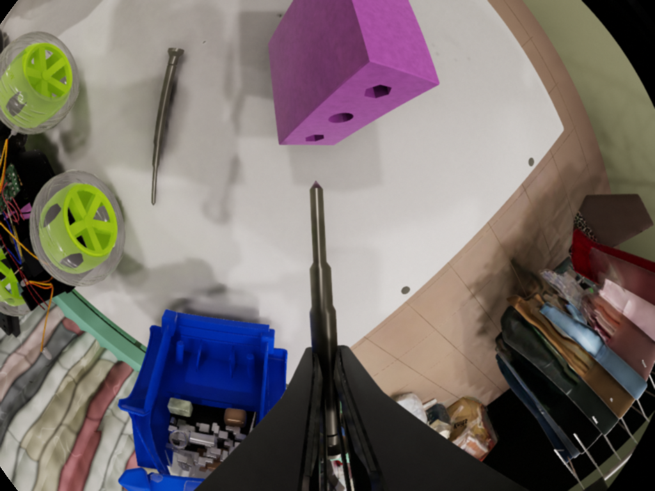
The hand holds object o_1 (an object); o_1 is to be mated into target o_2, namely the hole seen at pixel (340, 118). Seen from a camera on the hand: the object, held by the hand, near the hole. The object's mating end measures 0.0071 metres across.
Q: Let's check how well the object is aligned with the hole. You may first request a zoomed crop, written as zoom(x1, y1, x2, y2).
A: zoom(200, 30, 420, 250)
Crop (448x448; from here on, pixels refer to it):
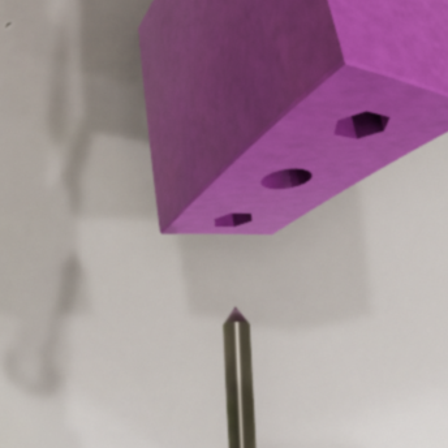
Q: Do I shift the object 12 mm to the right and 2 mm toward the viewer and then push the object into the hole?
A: Not yet. Tilt the object's tail end 5° to the right and 4° away from the viewer, pivoting on its leading end. Then make that move, and push it straight in.
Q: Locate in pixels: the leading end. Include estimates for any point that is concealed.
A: [235, 306]
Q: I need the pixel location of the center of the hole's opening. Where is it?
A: [286, 179]
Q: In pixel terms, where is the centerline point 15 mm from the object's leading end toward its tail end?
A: [239, 396]
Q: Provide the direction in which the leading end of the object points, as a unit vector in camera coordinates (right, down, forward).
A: [-0.05, -1.00, -0.01]
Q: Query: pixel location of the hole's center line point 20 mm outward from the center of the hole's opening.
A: [305, 292]
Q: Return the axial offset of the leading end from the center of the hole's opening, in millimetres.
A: 20
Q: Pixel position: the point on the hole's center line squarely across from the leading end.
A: [306, 293]
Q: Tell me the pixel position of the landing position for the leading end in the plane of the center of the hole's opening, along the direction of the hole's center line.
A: [218, 194]
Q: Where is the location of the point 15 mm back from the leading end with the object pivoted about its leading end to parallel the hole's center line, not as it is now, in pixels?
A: [248, 395]
